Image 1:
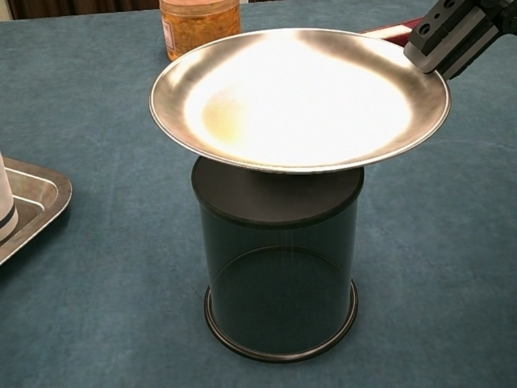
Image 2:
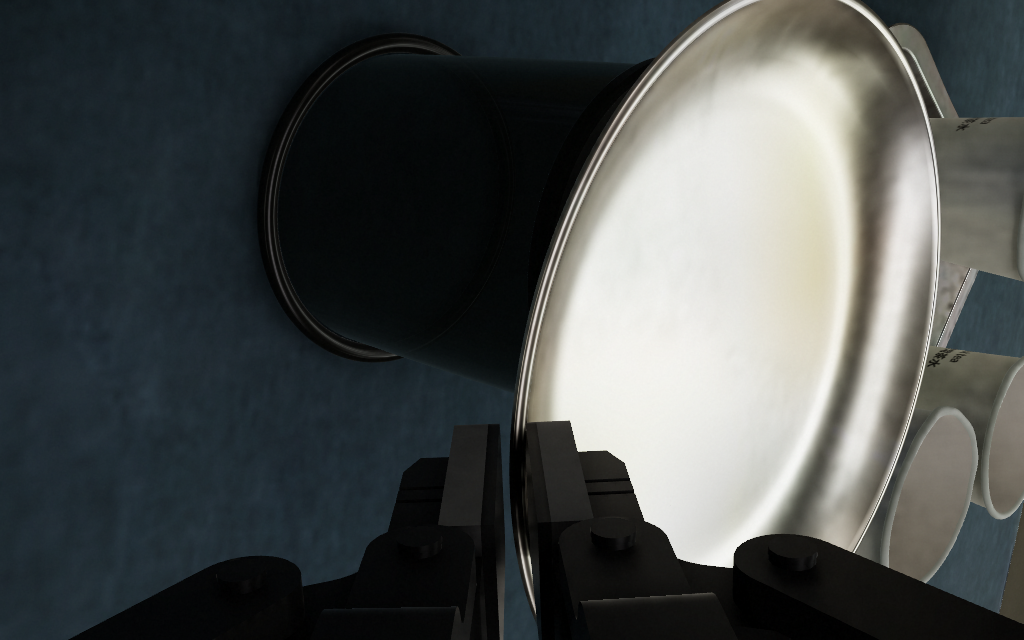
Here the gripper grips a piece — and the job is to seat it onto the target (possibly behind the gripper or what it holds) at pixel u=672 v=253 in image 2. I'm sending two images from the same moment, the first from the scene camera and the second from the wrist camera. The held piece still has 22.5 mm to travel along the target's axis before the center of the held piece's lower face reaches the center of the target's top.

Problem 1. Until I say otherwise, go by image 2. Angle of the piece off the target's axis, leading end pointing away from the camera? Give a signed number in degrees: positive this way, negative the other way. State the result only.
+1
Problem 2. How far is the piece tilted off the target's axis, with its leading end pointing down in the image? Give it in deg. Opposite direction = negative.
0
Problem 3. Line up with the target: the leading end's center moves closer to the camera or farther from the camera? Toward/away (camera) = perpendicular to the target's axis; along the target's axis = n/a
Farther
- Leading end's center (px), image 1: [297, 109]
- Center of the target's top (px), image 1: [277, 168]
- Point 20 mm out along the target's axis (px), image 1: [275, 133]
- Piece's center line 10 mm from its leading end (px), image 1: [297, 91]
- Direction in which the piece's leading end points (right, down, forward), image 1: [0.04, 0.79, 0.61]
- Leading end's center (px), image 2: [716, 348]
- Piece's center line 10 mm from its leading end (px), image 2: [759, 360]
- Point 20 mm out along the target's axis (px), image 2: [751, 269]
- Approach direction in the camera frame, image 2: [-0.71, -0.21, 0.67]
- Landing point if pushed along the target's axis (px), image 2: [628, 324]
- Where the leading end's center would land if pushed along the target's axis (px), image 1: [297, 148]
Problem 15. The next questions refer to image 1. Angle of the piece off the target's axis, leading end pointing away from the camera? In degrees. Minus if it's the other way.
0
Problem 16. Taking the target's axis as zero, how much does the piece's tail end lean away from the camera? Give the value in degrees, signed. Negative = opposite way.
0
